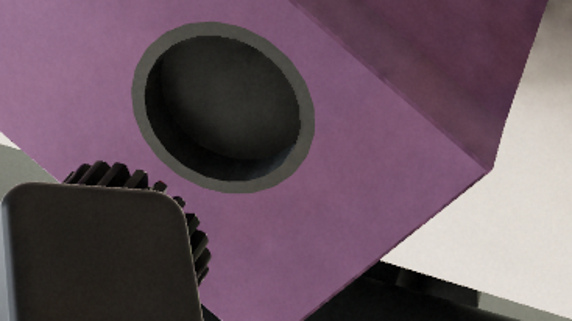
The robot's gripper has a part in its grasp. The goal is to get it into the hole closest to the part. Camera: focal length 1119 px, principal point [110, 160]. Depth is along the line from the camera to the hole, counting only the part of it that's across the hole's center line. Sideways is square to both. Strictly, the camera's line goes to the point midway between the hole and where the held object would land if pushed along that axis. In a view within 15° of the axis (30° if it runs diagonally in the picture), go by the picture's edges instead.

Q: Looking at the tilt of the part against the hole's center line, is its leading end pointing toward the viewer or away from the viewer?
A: Toward

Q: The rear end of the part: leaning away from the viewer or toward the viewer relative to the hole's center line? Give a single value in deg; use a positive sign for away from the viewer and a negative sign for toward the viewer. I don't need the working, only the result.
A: 13

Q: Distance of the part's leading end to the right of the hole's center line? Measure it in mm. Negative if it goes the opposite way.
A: -0.2

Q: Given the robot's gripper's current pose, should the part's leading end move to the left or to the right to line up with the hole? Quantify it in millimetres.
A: 0.2 mm right
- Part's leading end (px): [136, 226]
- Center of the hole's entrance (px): [220, 111]
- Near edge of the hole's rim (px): [262, 52]
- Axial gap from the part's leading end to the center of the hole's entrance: 32.6 mm
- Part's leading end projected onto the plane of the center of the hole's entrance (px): [219, 110]
